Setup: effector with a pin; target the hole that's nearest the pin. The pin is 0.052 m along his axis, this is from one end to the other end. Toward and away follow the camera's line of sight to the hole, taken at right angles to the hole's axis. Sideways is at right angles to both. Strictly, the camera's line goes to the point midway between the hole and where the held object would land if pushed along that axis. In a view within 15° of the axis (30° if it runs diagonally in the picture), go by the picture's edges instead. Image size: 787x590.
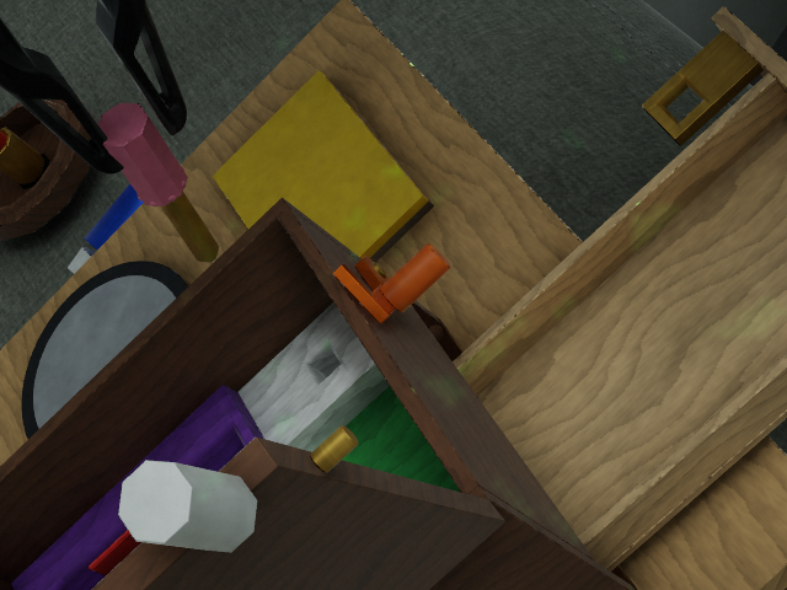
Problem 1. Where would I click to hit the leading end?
(210, 257)
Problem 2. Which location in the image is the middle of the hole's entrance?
(322, 362)
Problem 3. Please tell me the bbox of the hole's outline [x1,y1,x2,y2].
[304, 341, 341, 383]
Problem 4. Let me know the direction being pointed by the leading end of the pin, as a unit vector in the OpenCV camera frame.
[0.27, 0.51, 0.81]
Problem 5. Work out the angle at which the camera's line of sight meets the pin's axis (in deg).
40°
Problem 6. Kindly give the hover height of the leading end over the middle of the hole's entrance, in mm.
52.7 mm
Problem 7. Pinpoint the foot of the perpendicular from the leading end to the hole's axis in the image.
(195, 276)
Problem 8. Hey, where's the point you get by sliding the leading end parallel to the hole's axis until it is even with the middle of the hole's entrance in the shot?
(337, 344)
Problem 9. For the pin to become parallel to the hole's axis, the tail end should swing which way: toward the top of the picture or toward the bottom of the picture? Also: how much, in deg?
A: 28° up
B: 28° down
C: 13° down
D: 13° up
C
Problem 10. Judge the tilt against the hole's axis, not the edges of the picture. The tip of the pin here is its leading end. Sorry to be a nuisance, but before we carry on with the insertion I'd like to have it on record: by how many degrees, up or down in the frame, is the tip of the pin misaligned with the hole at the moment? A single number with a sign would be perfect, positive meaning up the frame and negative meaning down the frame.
-13°
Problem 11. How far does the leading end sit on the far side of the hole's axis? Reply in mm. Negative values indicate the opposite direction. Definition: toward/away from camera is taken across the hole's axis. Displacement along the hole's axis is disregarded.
-0.6
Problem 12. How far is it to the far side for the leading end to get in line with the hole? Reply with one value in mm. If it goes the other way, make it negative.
0.6
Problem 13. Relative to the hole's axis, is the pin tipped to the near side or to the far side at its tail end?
Near side
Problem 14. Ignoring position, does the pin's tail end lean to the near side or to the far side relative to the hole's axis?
Near side
